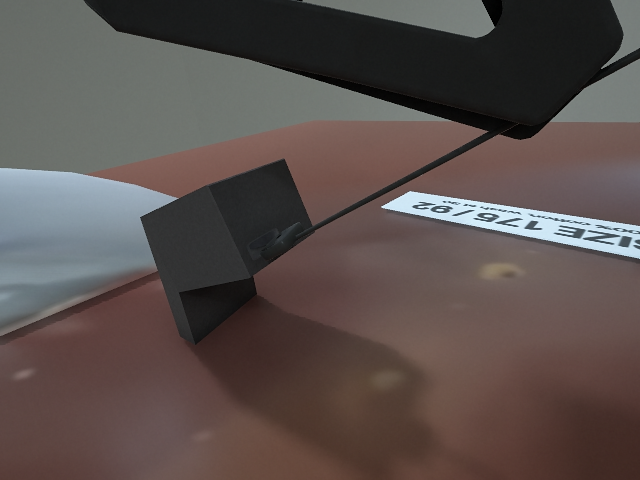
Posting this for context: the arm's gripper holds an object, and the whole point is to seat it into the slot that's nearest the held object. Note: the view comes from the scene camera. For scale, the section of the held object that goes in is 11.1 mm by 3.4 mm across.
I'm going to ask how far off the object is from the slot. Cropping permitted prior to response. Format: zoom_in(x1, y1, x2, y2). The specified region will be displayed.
zoom_in(230, 130, 400, 300)
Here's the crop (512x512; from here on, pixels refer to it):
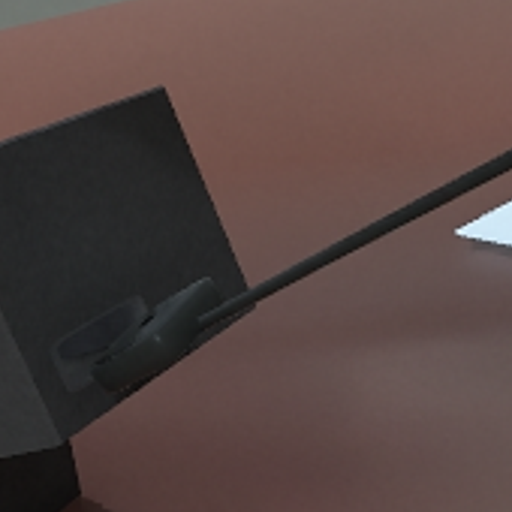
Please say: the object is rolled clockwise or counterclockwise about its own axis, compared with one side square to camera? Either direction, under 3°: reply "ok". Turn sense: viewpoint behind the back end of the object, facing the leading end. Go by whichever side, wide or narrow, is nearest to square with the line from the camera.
counterclockwise
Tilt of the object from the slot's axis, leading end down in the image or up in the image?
down
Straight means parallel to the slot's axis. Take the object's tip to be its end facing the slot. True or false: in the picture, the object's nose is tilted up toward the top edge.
False
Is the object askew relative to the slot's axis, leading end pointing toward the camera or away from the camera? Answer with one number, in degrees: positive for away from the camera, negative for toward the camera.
5
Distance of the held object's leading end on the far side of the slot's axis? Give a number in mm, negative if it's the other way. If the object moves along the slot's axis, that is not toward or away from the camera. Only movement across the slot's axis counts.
0
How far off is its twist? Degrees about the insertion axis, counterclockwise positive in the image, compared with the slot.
+10
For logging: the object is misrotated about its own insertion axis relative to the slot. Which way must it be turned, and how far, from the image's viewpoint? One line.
clockwise 10 degrees
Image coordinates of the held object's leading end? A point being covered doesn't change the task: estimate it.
x=122, y=355
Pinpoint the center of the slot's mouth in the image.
x=106, y=342
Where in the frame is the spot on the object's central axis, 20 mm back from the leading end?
x=263, y=278
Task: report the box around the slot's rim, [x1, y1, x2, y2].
[54, 297, 153, 390]
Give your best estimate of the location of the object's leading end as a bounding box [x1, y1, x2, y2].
[78, 311, 162, 401]
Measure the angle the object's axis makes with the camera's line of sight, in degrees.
41
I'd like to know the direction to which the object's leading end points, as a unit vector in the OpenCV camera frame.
[-0.67, 0.33, 0.66]
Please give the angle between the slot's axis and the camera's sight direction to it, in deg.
45
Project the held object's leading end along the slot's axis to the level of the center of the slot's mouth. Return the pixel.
x=111, y=358
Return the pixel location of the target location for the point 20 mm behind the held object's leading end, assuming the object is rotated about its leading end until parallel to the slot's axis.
x=288, y=311
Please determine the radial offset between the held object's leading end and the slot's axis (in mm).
2
